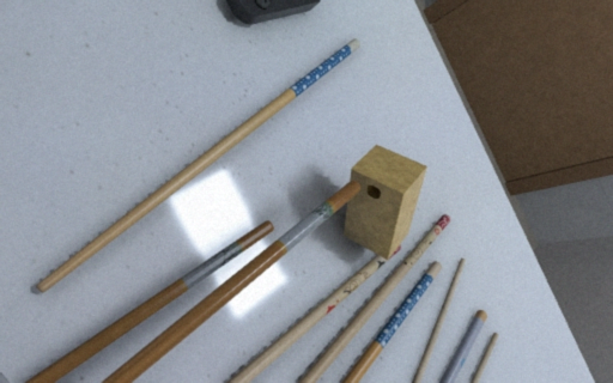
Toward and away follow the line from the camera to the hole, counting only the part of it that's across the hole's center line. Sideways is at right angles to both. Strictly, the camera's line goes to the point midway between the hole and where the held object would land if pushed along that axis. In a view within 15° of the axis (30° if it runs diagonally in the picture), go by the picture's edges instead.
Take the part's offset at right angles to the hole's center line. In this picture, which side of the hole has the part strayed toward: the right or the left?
It has strayed toward the left.
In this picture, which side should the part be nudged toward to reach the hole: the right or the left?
It should be nudged toward the right.
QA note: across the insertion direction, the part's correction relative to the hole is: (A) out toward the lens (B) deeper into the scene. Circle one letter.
B
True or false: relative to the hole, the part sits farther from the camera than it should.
False
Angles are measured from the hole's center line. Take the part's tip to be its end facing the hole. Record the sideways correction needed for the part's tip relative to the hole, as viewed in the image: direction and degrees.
Left, 4°
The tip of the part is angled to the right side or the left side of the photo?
It is angled to the right side.
